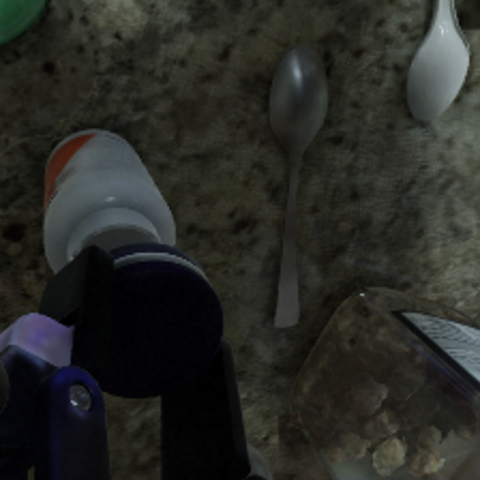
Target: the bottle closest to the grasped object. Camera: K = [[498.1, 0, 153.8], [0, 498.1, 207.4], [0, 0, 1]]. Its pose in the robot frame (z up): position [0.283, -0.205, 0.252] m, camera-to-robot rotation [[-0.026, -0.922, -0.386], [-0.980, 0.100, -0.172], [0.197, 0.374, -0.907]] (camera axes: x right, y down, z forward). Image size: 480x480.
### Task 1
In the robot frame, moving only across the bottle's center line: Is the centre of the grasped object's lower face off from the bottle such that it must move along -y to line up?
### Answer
No
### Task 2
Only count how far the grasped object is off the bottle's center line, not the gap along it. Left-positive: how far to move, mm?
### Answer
2.8 mm
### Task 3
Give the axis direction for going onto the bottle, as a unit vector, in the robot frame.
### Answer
[0.00, 0.00, -1.00]
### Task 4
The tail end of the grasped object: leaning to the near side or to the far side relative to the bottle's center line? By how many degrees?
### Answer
0 deg
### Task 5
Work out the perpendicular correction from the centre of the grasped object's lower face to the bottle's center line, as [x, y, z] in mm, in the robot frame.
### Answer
[-7.0, 1.4, 0.0]
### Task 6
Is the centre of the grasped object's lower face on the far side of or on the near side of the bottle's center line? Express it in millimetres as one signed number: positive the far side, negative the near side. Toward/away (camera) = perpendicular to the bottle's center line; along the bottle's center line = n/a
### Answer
-6.6
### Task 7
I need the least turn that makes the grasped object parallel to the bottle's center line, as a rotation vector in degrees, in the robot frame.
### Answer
[0, 0, 0]
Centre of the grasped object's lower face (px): (140, 307)
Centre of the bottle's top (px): (119, 269)
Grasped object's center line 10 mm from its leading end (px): (146, 328)
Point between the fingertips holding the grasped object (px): (140, 310)
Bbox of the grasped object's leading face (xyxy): [66, 241, 209, 365]
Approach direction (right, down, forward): [-0.20, -0.37, 0.91]
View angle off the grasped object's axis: 35 deg
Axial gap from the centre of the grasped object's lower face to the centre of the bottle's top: 34.4 mm
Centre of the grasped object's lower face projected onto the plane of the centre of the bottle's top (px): (122, 250)
